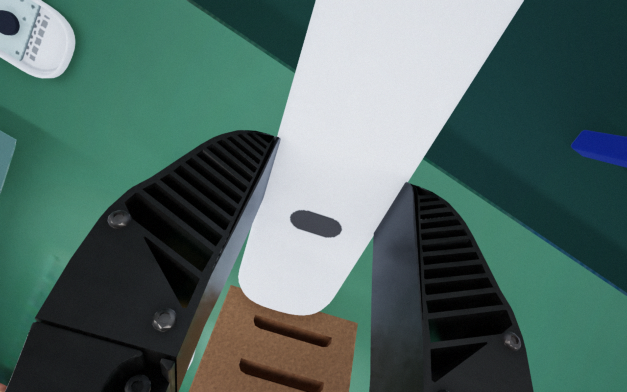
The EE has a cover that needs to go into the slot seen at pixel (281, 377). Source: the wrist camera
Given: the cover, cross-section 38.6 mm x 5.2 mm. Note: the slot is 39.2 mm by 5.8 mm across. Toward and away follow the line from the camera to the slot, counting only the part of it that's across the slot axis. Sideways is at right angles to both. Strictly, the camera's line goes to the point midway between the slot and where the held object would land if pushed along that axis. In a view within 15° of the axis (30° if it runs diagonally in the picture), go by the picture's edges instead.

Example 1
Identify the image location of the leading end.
(276, 307)
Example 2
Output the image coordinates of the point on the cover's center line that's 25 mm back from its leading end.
(290, 275)
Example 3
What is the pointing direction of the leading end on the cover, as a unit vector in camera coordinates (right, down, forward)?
[-0.29, 0.68, 0.67]
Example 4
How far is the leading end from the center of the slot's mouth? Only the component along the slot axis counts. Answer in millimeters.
27.5 mm
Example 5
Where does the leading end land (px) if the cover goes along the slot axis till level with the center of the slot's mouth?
(267, 331)
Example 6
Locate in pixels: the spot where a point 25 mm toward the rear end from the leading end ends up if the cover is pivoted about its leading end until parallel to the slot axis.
(286, 279)
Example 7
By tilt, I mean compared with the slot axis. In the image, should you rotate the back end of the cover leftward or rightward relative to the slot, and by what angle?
Leftward, 2°
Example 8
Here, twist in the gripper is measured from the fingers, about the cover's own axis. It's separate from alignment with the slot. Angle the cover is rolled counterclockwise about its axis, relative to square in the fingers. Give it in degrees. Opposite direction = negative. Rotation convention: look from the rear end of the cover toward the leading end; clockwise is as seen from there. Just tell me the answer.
1
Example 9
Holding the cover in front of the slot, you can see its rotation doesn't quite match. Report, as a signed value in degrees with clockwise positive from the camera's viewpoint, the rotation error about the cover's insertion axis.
-2 degrees
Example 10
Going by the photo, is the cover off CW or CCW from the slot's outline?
It's off 2° CCW.
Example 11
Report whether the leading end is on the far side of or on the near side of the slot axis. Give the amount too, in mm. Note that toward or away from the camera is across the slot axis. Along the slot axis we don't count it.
15.8 mm to the far side
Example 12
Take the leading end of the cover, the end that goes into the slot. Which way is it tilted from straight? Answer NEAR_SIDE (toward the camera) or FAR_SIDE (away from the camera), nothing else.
NEAR_SIDE
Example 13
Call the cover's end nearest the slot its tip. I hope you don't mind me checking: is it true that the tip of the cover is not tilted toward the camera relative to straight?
No
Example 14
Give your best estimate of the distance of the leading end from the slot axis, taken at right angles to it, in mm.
21.3
